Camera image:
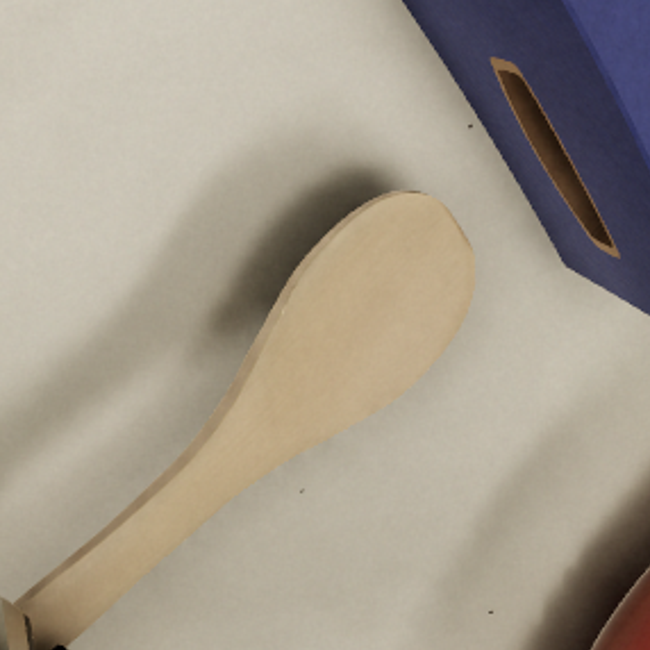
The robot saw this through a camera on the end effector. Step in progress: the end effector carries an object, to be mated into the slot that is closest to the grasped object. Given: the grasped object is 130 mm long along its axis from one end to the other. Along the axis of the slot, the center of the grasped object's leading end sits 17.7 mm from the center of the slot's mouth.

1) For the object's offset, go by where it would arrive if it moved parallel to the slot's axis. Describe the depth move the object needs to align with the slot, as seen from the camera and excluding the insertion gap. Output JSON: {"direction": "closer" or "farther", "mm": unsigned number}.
{"direction": "closer", "mm": 3.2}

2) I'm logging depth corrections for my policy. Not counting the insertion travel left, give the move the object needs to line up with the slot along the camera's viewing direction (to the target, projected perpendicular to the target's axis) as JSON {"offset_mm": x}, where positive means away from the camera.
{"offset_mm": -3.2}

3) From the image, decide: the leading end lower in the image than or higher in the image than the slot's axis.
higher

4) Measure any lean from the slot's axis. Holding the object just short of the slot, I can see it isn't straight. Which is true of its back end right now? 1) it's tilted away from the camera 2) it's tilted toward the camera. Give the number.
2

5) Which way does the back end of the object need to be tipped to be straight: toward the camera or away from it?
The back end needs to be tipped away from the camera.

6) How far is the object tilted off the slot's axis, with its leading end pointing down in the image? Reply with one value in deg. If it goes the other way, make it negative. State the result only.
-4

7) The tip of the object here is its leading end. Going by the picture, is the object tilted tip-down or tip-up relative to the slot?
tip-up
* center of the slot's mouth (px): (554, 159)
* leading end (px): (456, 222)
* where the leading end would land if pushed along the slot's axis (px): (535, 148)
